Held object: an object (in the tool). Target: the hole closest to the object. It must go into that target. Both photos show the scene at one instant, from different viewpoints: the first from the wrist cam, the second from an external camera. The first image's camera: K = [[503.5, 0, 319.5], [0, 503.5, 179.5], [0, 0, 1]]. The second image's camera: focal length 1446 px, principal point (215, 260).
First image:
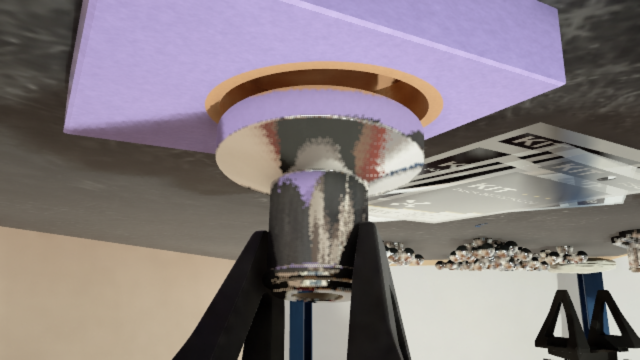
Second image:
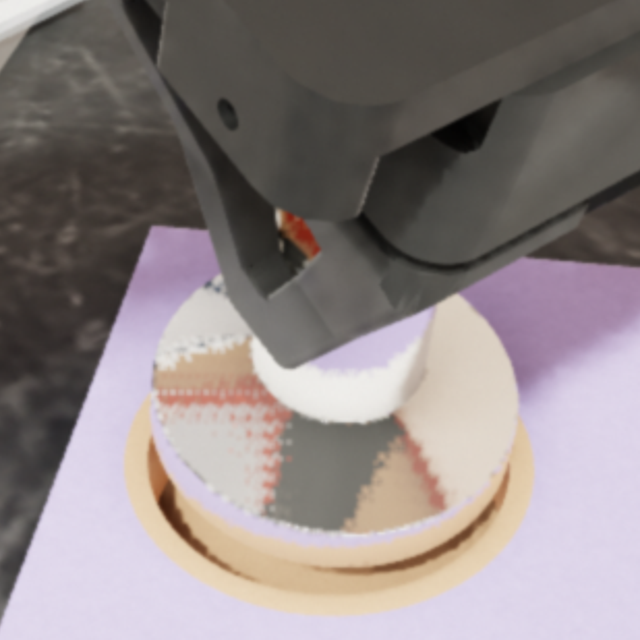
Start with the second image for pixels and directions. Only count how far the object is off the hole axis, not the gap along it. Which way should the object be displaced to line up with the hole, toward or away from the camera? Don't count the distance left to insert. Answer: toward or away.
toward
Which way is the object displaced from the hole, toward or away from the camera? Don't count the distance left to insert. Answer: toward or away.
away
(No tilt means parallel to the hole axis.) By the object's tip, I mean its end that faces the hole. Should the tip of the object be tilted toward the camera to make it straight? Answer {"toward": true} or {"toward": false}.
{"toward": true}
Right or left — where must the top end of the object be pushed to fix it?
It must be pushed to the left.
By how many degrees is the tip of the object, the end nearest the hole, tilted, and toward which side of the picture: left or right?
4° to the left
